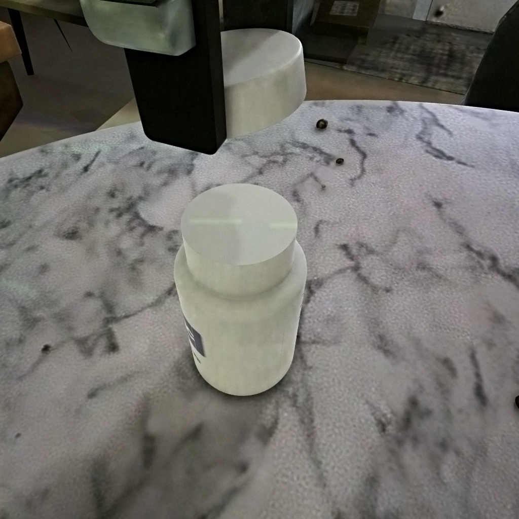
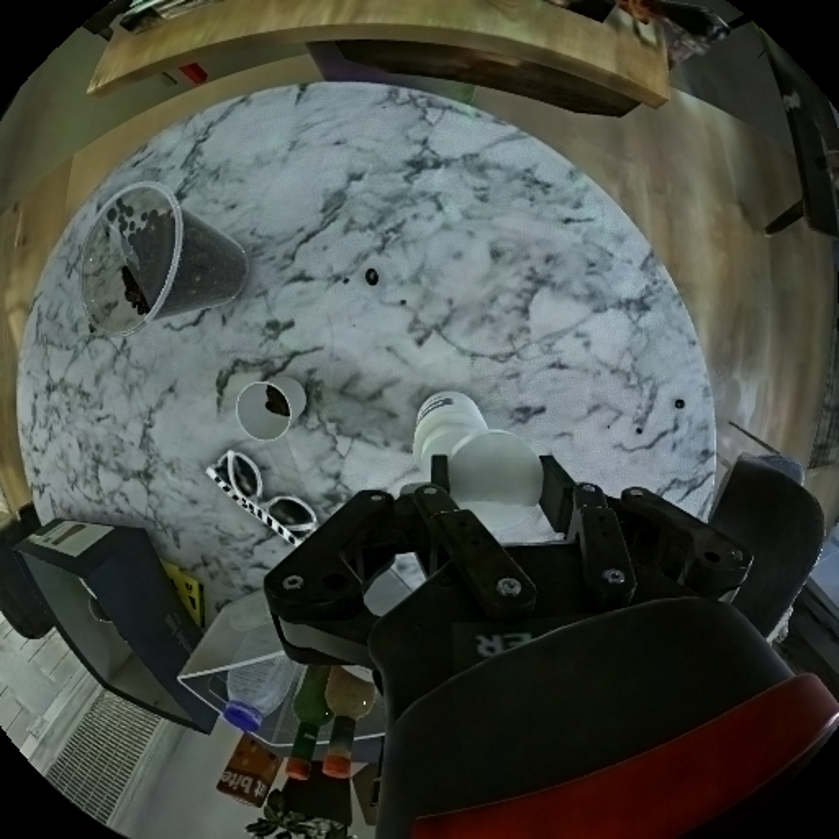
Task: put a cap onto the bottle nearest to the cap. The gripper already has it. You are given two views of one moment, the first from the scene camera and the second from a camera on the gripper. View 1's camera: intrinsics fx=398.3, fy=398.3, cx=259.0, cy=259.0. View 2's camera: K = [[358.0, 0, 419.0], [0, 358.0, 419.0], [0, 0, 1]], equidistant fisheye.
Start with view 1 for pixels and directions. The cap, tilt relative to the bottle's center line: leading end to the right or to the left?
Right

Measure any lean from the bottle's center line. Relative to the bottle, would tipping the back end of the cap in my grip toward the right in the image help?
Yes

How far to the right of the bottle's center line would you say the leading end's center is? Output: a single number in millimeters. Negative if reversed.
-1.7

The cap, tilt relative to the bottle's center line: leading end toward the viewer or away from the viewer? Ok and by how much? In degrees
4.3 degrees toward

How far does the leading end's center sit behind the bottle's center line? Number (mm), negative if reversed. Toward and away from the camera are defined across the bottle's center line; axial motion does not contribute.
16.2

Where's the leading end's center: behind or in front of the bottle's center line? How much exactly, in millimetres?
16.2 mm behind
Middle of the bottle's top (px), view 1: (239, 220)
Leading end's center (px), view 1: (230, 102)
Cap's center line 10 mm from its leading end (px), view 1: (223, 68)
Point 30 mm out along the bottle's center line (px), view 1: (237, 145)
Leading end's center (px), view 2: (490, 476)
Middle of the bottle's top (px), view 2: (456, 464)
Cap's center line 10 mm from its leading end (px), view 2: (494, 482)
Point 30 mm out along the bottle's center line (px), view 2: (460, 487)
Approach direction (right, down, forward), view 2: [0.03, -0.27, 0.96]
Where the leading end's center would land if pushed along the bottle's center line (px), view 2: (481, 451)
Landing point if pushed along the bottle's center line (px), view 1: (233, 190)

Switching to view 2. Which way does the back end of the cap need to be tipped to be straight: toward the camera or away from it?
The back end needs to be tipped away from the camera.

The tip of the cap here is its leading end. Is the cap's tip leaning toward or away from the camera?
It's leaning away from the camera.
